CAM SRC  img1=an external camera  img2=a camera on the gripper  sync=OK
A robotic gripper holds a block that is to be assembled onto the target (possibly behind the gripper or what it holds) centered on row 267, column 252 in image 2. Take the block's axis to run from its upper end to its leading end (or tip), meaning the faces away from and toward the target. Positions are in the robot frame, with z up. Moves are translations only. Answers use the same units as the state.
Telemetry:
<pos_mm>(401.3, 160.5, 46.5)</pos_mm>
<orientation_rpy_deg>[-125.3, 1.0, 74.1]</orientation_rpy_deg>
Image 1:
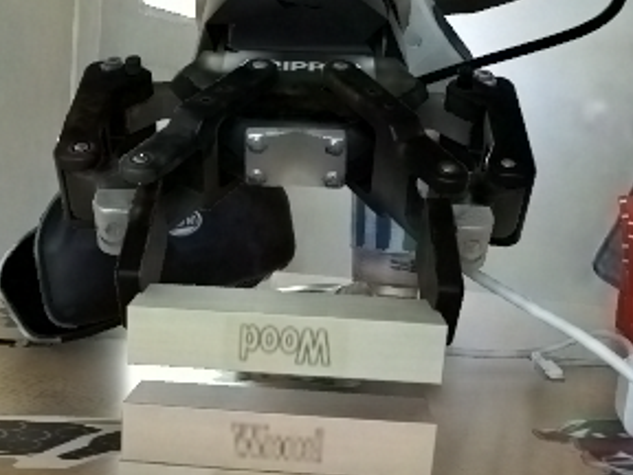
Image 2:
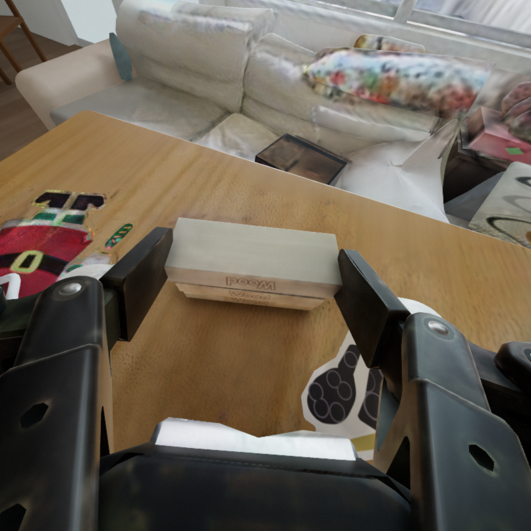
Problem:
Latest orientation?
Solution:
[-125.3, 1.0, 74.1]
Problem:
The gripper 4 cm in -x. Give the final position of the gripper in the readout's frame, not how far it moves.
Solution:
(361.3, 160.5, 46.5)
